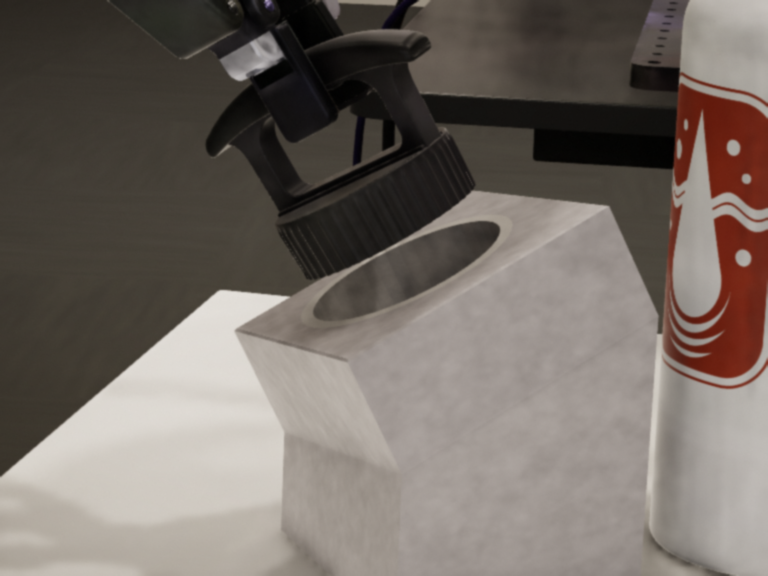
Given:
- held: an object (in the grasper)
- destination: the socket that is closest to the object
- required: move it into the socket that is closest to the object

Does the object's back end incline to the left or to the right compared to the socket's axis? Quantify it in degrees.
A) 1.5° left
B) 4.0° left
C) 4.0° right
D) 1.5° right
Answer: B
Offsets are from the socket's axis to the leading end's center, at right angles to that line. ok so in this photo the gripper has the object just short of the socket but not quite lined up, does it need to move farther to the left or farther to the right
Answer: farther to the left
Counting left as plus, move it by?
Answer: 1.1 mm
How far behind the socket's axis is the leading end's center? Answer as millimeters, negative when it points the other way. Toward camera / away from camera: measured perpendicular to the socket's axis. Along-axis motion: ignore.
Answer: -0.6
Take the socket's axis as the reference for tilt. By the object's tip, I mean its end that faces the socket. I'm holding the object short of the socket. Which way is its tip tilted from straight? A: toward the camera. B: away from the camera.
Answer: A
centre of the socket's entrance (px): (406, 270)
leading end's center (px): (391, 231)
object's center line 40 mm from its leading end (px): (334, 131)
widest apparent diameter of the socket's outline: 205 px
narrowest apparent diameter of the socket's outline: 52 px
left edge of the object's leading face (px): (306, 278)
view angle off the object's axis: 82.2°
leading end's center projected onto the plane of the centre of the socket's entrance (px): (409, 269)
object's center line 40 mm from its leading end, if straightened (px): (342, 129)
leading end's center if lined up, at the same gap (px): (388, 232)
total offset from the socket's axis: 1.2 mm
